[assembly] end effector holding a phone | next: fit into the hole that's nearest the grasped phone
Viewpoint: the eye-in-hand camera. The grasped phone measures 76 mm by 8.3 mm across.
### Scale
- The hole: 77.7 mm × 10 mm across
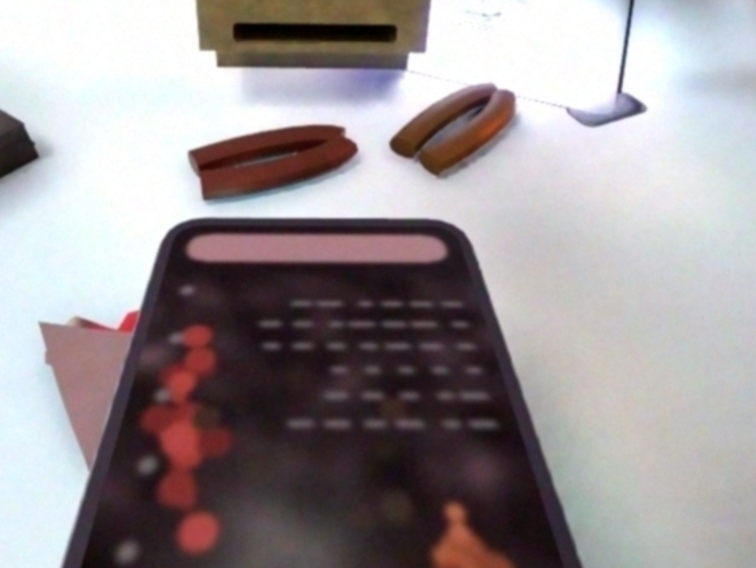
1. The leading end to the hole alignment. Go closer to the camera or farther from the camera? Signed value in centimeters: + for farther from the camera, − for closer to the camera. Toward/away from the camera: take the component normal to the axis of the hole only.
0.0

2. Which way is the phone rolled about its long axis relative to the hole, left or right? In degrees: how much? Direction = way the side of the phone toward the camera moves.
0 degrees

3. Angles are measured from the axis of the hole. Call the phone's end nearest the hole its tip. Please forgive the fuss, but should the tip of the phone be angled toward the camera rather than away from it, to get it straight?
No

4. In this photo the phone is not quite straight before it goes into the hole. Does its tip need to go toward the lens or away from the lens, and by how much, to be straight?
Away from the lens, 2°

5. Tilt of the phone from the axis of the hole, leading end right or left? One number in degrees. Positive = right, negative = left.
0

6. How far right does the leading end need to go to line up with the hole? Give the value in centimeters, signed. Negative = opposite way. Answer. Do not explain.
0.0
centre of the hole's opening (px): [314, 34]
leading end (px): [316, 227]
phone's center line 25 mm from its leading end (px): [317, 294]
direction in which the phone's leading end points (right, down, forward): [0.00, -0.53, 0.85]
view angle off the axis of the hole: 17 degrees
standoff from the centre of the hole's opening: 16.4 cm
